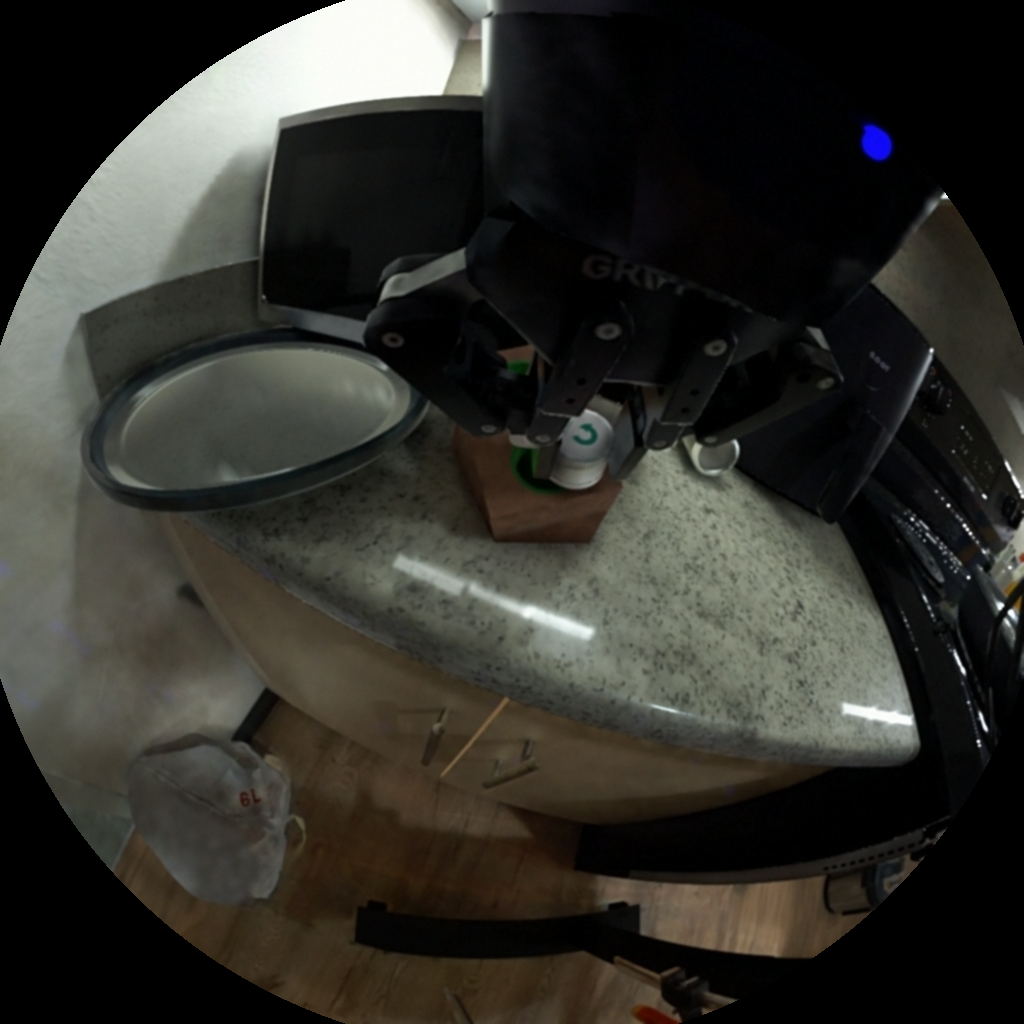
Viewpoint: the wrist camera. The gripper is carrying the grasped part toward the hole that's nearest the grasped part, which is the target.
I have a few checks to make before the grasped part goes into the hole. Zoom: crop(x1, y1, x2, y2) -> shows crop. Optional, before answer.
crop(470, 350, 680, 560)
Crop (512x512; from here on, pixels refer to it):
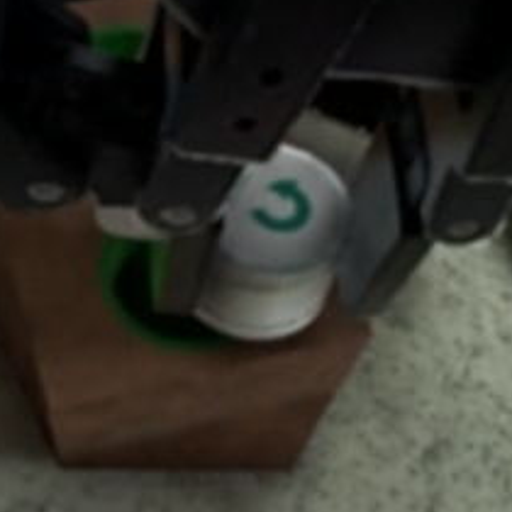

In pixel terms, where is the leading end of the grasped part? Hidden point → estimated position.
(251, 271)

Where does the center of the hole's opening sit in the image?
(189, 269)

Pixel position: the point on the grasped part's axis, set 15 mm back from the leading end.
(263, 228)

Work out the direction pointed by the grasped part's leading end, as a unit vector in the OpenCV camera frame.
[-0.02, 0.41, 0.91]

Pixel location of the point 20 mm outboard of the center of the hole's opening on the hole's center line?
(195, 221)

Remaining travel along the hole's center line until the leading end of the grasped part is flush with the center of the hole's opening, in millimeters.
7 mm

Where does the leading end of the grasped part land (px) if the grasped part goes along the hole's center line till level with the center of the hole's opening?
(246, 287)

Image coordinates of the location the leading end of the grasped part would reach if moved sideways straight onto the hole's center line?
(191, 253)

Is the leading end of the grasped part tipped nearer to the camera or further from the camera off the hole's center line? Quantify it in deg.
nearer, 6°

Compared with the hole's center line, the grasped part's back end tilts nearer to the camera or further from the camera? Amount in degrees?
further, 6°

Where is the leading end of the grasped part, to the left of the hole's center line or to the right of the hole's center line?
right

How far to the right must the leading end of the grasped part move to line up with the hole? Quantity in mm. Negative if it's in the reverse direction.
-12

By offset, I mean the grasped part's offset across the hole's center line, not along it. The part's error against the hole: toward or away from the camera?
Toward

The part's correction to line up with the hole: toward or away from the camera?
Away
